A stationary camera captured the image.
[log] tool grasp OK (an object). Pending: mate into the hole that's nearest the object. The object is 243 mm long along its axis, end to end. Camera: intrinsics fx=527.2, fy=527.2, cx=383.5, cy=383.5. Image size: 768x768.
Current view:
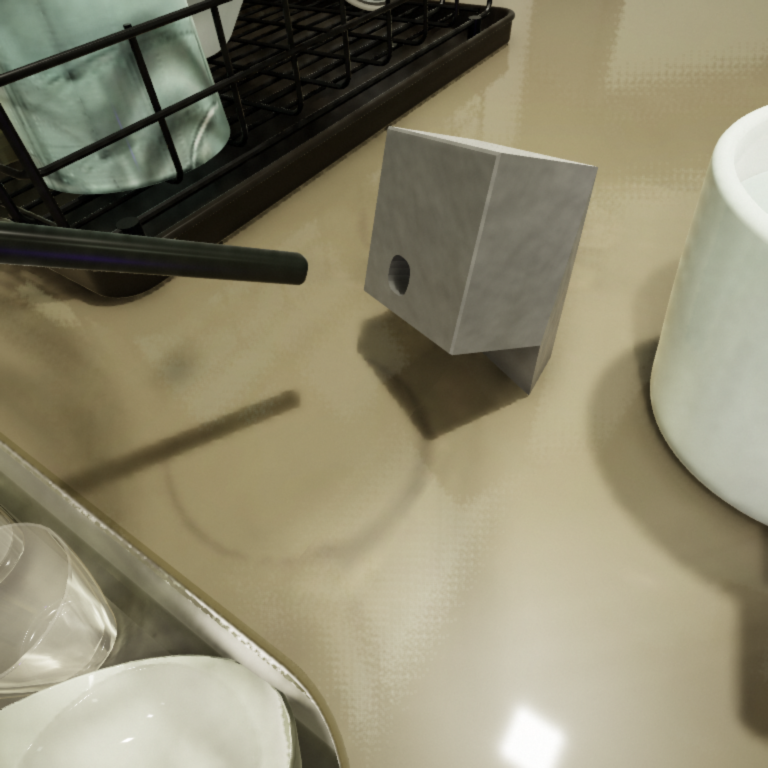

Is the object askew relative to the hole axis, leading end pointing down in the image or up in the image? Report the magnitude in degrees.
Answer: Down, 5 degrees

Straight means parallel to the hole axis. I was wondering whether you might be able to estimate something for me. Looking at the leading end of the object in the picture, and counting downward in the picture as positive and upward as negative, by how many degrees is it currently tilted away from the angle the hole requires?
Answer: +5°

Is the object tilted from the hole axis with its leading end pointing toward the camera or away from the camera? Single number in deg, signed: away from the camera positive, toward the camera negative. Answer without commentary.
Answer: 3

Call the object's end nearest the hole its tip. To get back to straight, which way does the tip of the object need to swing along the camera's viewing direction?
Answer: Toward the camera

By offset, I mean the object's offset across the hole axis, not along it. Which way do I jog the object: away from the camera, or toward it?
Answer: toward

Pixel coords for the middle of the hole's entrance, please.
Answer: [398, 275]

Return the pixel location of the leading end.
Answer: [303, 269]

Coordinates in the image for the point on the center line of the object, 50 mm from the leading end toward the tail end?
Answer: [74, 249]

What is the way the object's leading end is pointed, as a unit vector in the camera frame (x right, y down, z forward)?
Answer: [0.82, -0.04, 0.57]

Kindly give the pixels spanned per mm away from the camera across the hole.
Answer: 2.0

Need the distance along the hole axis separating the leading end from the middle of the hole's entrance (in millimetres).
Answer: 26.2 mm

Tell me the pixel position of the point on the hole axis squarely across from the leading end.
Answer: [309, 276]

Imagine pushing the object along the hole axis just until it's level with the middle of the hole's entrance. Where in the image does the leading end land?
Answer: [391, 269]

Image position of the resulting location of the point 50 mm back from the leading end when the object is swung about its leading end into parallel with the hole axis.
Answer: [75, 270]
